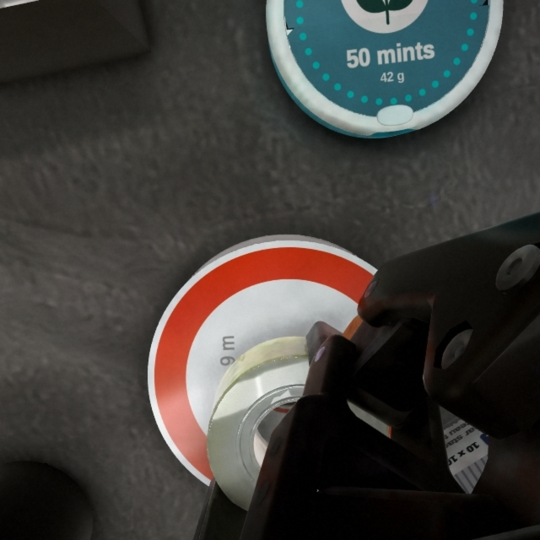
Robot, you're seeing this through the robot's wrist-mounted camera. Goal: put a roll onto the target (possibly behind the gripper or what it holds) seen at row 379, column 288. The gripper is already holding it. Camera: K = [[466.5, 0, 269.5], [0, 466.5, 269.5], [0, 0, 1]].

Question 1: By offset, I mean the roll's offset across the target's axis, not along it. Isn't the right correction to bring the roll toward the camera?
Yes
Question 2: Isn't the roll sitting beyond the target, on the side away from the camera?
Yes
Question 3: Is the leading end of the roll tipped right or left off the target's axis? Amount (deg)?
0.3° left
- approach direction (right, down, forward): [-0.02, -0.16, 0.99]
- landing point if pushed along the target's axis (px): (290, 402)
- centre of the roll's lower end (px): (292, 418)
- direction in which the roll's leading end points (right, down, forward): [-0.03, -0.15, 0.99]
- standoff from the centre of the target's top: 12 mm
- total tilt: 0.6°
